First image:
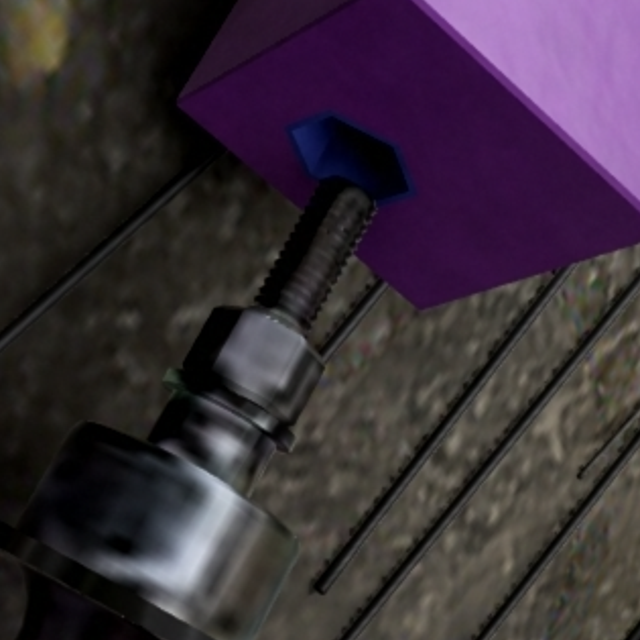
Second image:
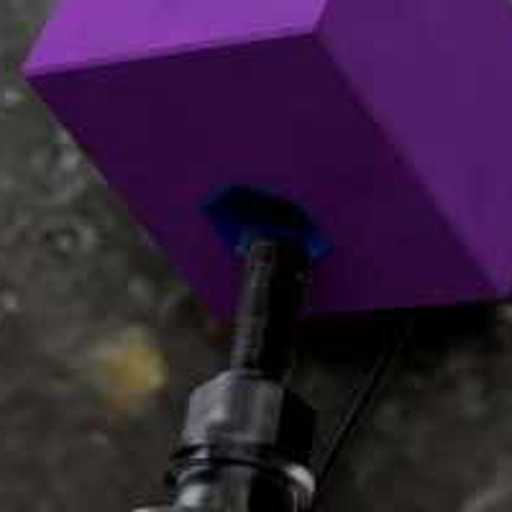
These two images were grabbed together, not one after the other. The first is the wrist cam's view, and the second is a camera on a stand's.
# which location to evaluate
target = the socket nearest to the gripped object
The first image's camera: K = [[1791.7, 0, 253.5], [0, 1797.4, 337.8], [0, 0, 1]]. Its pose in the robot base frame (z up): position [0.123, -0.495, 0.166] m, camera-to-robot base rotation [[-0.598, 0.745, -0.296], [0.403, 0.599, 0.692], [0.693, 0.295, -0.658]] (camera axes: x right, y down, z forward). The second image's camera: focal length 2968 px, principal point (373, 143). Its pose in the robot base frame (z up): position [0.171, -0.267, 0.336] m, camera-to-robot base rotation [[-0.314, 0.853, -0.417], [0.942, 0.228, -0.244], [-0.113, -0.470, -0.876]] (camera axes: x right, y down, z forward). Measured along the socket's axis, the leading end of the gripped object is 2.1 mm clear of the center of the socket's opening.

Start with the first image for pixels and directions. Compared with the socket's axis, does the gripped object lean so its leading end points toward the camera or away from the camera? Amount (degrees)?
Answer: Toward, 15°

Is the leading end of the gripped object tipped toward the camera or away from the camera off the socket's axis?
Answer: Toward

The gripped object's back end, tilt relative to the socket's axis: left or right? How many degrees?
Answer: 0°

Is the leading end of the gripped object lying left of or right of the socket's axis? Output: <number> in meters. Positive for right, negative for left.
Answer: +0.002

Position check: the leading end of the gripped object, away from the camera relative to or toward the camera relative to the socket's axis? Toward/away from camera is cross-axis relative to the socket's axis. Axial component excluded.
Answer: Away

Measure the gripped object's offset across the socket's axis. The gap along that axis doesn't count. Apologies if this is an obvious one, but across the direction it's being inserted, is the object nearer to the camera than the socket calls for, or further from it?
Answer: further

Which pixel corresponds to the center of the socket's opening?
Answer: (350, 160)

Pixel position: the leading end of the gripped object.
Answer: (351, 189)

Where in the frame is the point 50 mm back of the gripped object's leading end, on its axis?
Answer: (138, 574)

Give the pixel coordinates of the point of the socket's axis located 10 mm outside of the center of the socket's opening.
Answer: (313, 227)

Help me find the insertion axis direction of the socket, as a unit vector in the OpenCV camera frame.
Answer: [0.43, -0.79, 0.43]

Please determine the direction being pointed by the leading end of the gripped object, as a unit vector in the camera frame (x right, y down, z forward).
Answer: [0.48, -0.86, 0.19]

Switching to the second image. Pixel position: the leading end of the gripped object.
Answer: (279, 247)

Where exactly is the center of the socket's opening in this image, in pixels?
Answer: (265, 228)

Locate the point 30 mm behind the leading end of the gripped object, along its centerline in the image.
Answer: (238, 487)

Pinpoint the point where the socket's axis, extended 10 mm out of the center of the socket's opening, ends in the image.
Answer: (234, 295)

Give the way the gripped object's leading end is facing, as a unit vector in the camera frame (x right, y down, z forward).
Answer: [0.14, -0.86, 0.50]

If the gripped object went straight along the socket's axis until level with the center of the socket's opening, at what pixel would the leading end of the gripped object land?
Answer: (286, 233)

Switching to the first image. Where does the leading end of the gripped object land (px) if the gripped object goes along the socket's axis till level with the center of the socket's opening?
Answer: (359, 175)
